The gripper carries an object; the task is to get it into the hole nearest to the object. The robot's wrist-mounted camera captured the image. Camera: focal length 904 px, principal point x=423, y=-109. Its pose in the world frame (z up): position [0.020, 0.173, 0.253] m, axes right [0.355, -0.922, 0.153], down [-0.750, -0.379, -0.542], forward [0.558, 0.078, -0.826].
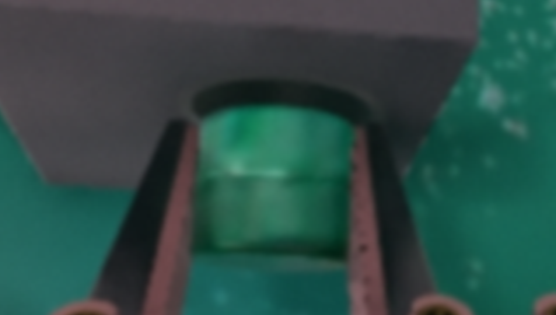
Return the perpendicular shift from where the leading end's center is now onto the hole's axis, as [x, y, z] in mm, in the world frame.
[0.1, -0.4, 0.0]

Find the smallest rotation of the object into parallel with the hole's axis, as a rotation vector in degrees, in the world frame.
[-2, 4, 0]

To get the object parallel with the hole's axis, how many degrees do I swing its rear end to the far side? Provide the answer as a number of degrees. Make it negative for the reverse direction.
-4

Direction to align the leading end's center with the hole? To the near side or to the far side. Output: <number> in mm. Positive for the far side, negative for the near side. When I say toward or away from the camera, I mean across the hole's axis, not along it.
0

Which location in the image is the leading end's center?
x=279, y=124

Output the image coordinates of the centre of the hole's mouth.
x=283, y=112

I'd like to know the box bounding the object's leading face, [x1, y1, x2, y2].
[202, 103, 356, 142]

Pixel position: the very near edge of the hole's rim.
x=286, y=78

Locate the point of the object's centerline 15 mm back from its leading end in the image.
x=272, y=200

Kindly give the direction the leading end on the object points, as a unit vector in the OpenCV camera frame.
[0.02, -0.87, 0.49]

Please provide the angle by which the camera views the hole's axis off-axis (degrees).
71

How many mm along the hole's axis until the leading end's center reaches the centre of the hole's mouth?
3 mm

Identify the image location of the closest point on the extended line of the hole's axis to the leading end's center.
x=281, y=124

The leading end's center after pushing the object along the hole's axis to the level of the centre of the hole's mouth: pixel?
x=281, y=112

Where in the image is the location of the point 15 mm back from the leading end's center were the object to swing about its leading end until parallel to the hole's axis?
x=272, y=199

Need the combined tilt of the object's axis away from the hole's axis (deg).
4
